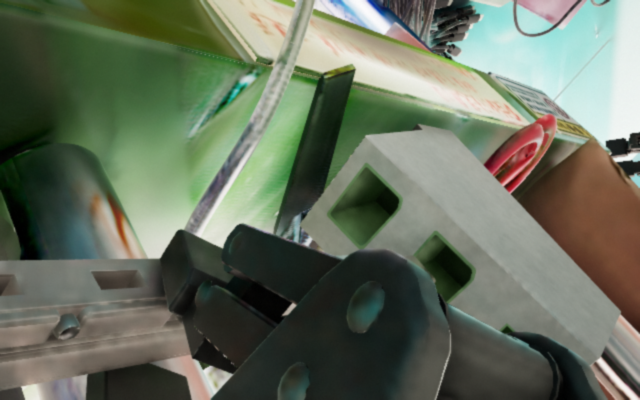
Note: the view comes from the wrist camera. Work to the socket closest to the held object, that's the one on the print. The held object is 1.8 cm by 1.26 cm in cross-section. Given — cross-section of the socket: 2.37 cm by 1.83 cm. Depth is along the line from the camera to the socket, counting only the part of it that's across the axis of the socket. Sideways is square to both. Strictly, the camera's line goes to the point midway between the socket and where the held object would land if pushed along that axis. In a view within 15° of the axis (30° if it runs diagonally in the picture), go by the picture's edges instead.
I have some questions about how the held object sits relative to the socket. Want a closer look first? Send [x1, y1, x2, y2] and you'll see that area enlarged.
[370, 180, 540, 350]
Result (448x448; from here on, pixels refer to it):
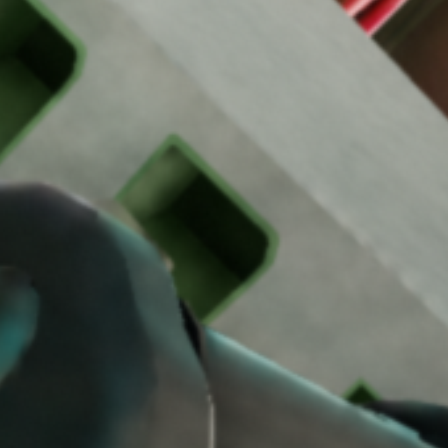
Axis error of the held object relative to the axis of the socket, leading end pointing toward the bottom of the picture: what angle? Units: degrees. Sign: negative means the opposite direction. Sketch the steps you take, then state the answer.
Leading end at [101, 279]
10 mm back along its center line: [64, 283]
If it were straight, that would be at [67, 299]
The difference has a component of 15.4 px toward the top of the picture
At about 8.45 px/mm, that's 15.4 / 8.45 = 1.8 mm
Its rear end leans asin(1.8 / 10) = 10° that way, so its leading end points toward the bottom of the picture
So: 10
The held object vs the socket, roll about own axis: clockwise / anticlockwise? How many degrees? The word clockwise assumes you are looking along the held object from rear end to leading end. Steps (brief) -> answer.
Across its leading end, its midline runs from [71, 244] to [133, 314]
Matched to the socket, that would run from [71, 243] to [132, 315]
So it's rolled about 1° anticlockwise
So: 1 deg anticlockwise
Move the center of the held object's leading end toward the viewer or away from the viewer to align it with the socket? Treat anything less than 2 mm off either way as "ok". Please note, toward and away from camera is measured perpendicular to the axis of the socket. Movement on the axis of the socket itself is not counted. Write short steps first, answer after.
Leading end at [101, 279], socket at [166, 256]
Gap along the axis ≈ 8.6 mm
Pushed straight in, it lands at [128, 263]
Its miss has a component of 35.5 px away from the viewer
Scale that way ≈ 6.97 px/mm
Offset = 35.5 / 6.97 = 5.1 mm
So: Toward
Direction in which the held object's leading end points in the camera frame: [0.56, 0.06, 0.83]
